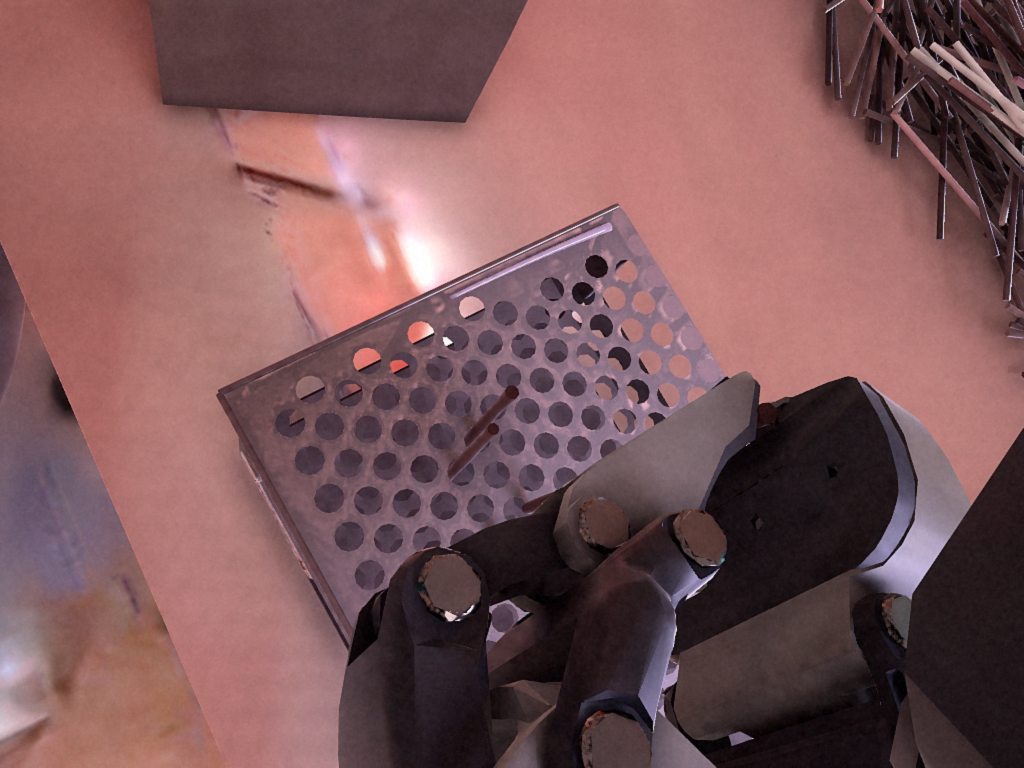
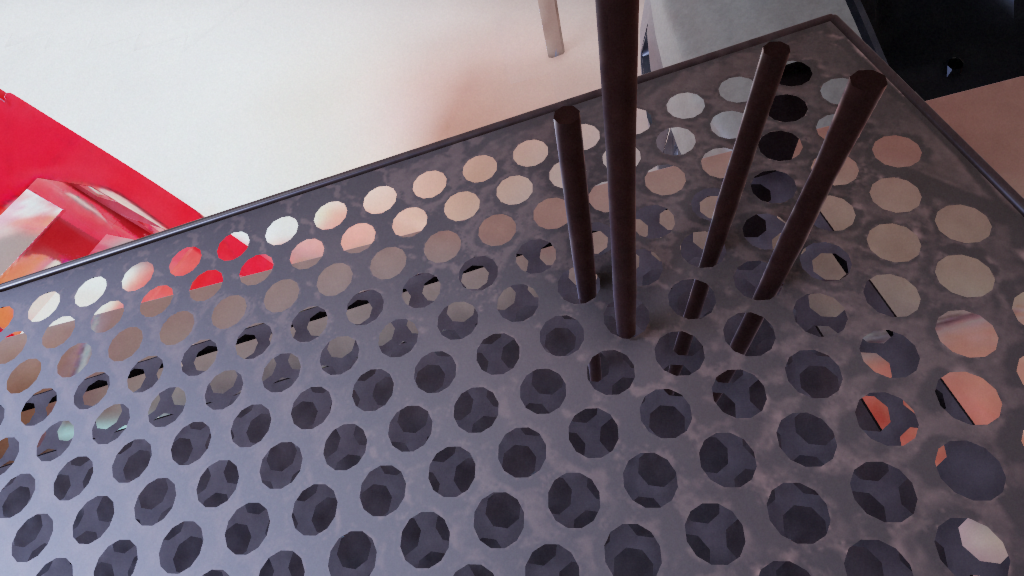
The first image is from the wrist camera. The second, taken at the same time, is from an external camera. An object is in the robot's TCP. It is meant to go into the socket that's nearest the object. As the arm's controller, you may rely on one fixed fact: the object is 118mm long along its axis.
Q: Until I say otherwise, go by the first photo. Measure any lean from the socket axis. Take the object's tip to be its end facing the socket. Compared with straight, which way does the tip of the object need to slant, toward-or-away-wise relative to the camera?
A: Away from the camera
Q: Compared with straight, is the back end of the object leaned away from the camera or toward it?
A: Away from the camera
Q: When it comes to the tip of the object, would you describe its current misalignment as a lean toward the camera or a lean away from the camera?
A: Toward
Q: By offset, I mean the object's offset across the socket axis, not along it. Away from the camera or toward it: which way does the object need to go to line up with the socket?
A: toward
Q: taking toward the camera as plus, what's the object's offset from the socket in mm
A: -3.0 mm
